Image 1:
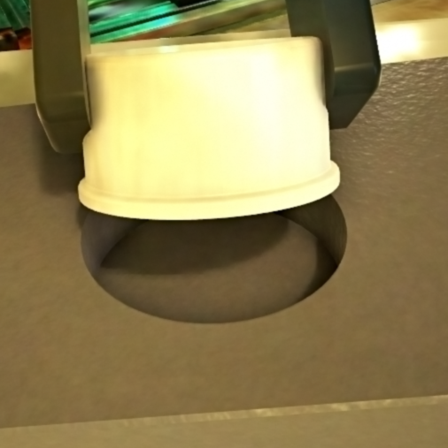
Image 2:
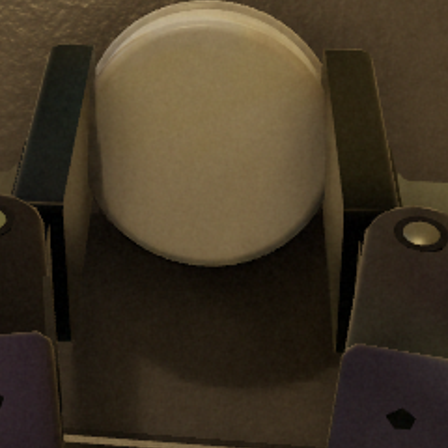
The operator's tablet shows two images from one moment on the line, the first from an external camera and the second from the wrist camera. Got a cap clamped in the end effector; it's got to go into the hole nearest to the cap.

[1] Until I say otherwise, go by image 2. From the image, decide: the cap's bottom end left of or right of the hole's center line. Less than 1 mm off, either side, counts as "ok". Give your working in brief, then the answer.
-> Lower end at [210, 120], hole at [208, 138]
Gap along the axis ≈ 8.3 mm
Pushed straight in, it lands at [209, 135]
Its miss has a component of 0.3 px right
Scale that way ≈ 6.47 px/mm
Offset = 0.3 / 6.47 = 0.0 mm
So: ok
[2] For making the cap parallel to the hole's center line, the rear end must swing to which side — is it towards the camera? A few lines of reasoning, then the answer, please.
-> Lower end at [210, 120]
20 mm back along its center line: [208, 143]
If it were straight, that would be at [215, 79]
The difference has a component of 60.5 px towards the camera
At about 7.15 px/mm, that's 60.5 / 7.15 = 8.5 mm
Its rear end leans asin(8.5 / 20) = 25° that way, so its lower end points away from the camera
So: no
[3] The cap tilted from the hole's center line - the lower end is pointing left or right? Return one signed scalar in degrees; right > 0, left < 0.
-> 0
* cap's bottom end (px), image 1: [206, 186]
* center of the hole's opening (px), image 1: [209, 227]
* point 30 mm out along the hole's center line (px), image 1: [195, 54]
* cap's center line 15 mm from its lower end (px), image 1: [198, 84]
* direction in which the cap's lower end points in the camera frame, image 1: [0.09, 0.98, 0.19]
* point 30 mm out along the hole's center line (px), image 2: [215, 78]
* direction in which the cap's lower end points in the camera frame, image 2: [0.09, -0.02, 1.00]
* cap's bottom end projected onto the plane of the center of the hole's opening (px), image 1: [209, 228]
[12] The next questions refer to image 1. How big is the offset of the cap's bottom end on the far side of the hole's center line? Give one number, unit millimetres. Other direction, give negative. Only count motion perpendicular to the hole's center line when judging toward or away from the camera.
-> -0.4
